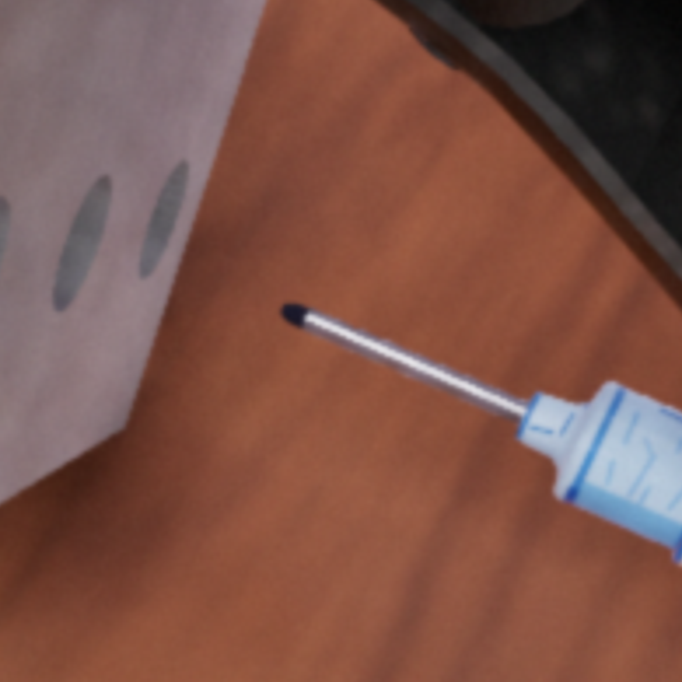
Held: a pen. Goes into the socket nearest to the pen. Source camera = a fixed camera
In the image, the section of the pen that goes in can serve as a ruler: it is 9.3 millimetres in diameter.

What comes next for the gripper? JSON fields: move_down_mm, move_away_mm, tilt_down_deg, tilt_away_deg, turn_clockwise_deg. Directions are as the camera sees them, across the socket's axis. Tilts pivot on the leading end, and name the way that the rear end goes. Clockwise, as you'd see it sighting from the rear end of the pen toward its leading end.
{"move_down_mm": 0.5, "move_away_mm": -0.4, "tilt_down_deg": -4, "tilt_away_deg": 0, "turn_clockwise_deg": 0}
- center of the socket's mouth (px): (82, 244)
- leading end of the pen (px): (282, 308)
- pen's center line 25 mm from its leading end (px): (600, 447)
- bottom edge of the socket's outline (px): (57, 312)
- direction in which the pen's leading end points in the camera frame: [-0.87, -0.42, 0.28]
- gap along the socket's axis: 16.0 mm
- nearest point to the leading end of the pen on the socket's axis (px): (279, 314)
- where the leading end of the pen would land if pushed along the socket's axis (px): (85, 238)
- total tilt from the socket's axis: 4°
